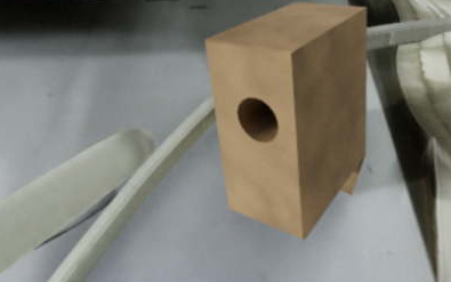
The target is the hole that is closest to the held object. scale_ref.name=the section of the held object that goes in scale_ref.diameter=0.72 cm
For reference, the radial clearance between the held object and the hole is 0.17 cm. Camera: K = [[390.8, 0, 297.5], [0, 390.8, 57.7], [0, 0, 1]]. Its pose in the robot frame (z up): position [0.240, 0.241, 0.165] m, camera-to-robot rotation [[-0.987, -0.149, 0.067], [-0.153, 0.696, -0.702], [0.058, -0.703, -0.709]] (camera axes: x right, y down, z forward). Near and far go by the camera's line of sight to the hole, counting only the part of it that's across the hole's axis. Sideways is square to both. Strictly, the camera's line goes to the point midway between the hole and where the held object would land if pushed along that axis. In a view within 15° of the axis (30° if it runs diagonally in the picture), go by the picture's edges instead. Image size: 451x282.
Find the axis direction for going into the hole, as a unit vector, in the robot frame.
[-0.40, -0.86, -0.31]
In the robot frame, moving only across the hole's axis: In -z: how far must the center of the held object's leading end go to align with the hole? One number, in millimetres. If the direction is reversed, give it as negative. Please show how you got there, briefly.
Move down in the image ≈ 8.9 mm, along [-0.68, 0.50, -0.54]
Move away from the camera ≈ -2.3 mm, along [0.62, 0.00, -0.79]
z: 8.9 × -0.54 + -2.3 × -0.79 = -3.0 mm
Answer: 3.0
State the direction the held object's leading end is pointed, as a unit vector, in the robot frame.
[-0.28, -0.88, -0.38]
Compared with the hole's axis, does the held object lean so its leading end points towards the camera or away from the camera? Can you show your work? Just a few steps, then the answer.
If it were straight, the held object would be seen about 60° from end-on
It's seen about 53° from end-on
Its tail end leans 60 - 53 = 7° towards the camera, so its leading end points away from the camera
Answer: Away
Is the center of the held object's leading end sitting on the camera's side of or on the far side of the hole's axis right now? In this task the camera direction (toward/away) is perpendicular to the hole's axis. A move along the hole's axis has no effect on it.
Far side
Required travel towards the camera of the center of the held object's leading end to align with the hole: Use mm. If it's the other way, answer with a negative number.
2.3
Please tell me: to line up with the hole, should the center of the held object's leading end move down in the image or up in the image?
Down
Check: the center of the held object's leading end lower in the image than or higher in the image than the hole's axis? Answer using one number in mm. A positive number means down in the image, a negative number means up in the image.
-8.9
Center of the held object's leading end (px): [146, 137]
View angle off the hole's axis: 47°
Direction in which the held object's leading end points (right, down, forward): [0.39, -0.31, 0.87]
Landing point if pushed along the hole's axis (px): [227, 89]
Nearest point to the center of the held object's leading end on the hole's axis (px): [182, 177]
